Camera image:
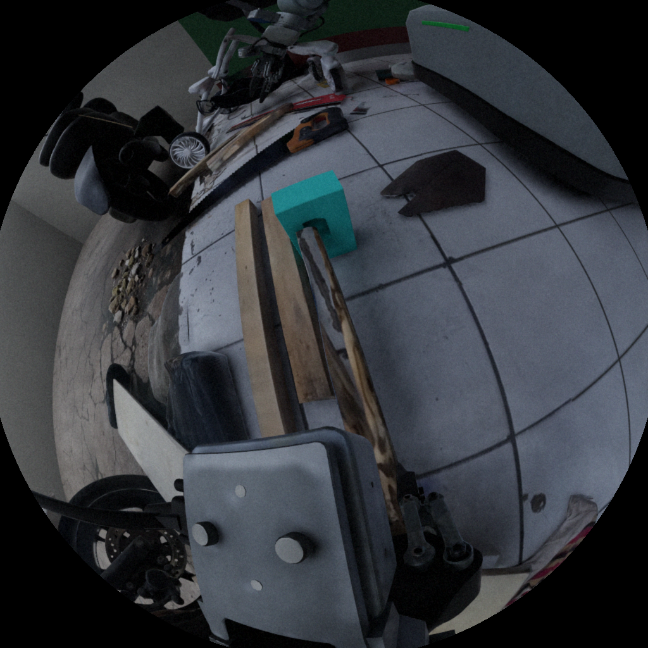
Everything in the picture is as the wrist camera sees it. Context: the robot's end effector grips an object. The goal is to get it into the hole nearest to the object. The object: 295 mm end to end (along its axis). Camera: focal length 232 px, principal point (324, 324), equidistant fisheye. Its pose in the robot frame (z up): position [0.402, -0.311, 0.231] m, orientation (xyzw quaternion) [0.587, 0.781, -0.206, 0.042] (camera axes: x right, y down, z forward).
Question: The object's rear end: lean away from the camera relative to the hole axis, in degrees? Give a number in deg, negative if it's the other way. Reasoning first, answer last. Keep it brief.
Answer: If it were straight, the object would be seen about 48° from end-on
It's seen about 51° from end-on
Its rear end leans 51 - 48 = 3° away from the camera, so its leading end points towards the camera
Answer: 3
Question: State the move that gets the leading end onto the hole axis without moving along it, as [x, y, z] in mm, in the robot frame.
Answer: [-5.3, 7.8, -0.9]
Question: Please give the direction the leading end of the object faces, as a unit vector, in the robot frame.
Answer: [-0.83, -0.56, 0.05]
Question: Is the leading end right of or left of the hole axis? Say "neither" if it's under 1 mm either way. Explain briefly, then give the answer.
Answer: Leading end at (309, 237), hole at (317, 230)
Gap along the axis ≈ 4.9 mm
Pushed straight in, it lands at (308, 234)
Its miss has a component of 9.4 px left
Scale that way ≈ 0.99 px/mm
Offset = 9.4 / 0.99 = 9.5 mm
Answer: Left
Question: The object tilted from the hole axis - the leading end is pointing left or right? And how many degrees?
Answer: 0°
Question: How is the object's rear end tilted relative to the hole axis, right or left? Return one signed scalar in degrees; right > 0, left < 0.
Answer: 0
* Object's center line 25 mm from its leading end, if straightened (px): (315, 256)
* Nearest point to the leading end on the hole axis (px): (318, 234)
